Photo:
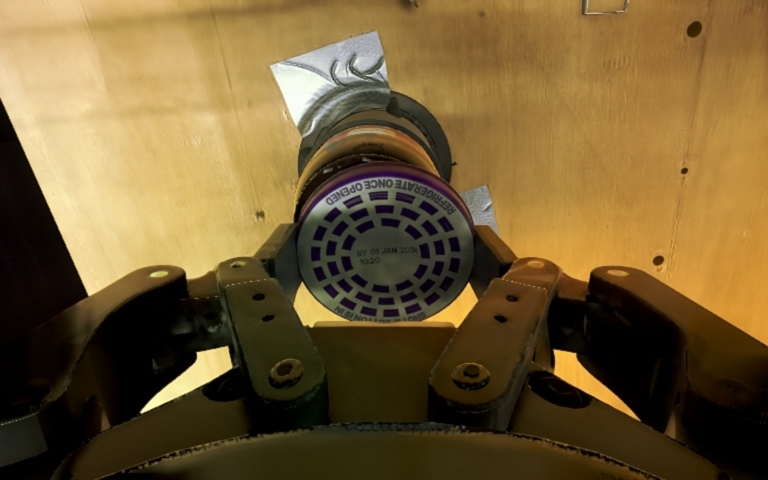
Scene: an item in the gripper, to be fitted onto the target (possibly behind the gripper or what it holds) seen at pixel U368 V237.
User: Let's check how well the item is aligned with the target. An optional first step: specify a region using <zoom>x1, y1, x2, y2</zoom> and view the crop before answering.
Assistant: <zoom>230, 80, 530, 380</zoom>
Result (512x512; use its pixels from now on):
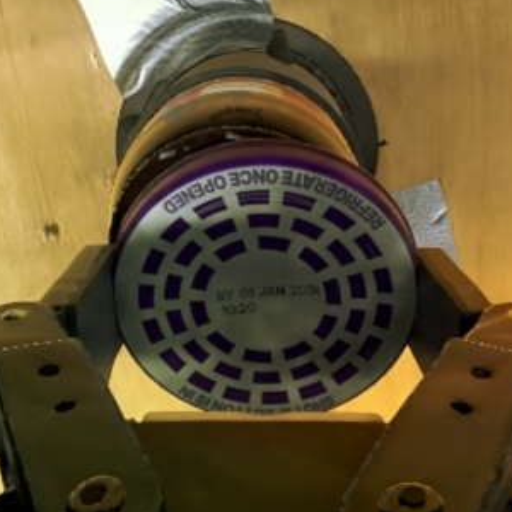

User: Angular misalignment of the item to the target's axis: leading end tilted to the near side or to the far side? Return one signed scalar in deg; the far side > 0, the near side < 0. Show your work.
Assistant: If it were straight, the item would be seen about 22° from end-on
It's seen about 32° from end-on
Its back end leans 32 - 22 = 10° to the far side, so its leading end points to the near side
Answer: -10

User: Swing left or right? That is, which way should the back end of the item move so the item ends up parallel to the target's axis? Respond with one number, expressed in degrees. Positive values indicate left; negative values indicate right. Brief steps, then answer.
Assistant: Leading end at [265, 283]
10 mm back along its center line: [265, 308]
If it were straight, that would be at [266, 301]
The difference has a component of 0.8 px left
At about 4.87 px/mm, that's 0.8 / 4.87 = 0.2 mm
Its back end leans asin(0.2 / 10) = 1° that way, so its leading end points right
Answer: -1

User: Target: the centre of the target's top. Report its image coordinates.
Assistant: [236, 268]

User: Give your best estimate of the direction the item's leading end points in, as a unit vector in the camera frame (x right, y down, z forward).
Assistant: [0.01, -0.51, 0.86]

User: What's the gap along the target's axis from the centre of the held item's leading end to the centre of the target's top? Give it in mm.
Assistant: 7.0 mm

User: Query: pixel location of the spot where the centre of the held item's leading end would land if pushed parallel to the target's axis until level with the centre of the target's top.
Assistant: [265, 271]
